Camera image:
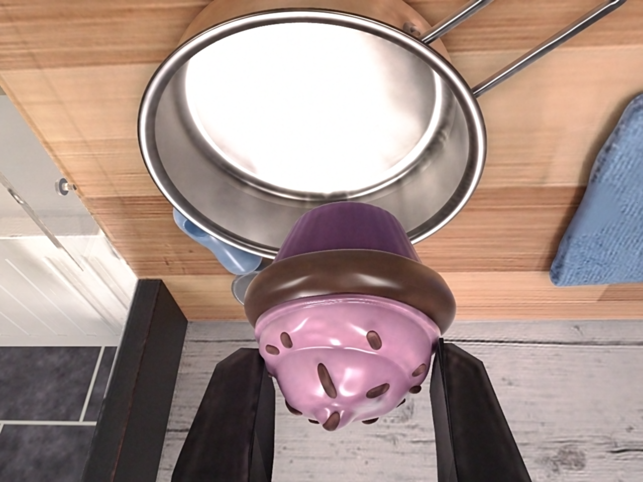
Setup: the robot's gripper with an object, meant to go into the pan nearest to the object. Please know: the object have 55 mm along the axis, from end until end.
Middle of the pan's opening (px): (308,169)
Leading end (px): (346,231)
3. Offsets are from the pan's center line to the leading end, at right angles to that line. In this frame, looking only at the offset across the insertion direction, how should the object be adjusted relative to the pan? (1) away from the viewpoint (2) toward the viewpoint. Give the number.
2
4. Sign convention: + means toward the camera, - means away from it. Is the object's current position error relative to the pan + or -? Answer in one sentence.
The error is -.
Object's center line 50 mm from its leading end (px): (348,415)
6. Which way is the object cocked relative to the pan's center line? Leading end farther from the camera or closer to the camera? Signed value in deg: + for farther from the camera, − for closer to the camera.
-3
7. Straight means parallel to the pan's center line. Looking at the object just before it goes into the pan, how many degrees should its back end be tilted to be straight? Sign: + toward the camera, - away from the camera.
+3°
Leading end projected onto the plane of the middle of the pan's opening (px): (346,181)
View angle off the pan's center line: 47°
